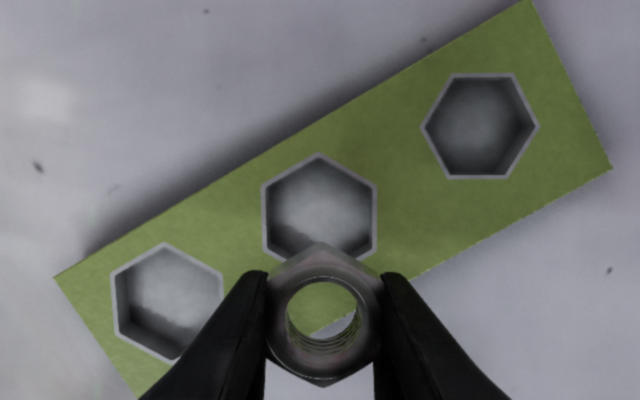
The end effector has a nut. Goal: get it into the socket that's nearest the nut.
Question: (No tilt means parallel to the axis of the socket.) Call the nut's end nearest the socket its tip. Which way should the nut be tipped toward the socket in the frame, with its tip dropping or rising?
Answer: rising

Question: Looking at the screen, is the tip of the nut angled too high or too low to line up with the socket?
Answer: Too low

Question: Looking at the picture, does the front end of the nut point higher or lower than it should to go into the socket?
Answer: lower

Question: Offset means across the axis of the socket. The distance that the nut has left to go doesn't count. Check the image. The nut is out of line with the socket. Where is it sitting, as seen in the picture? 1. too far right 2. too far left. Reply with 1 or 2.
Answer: 1

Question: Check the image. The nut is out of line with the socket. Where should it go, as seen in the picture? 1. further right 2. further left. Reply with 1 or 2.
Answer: 2

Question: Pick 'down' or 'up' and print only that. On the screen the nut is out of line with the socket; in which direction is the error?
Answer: down

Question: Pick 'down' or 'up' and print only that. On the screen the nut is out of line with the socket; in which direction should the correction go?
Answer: up
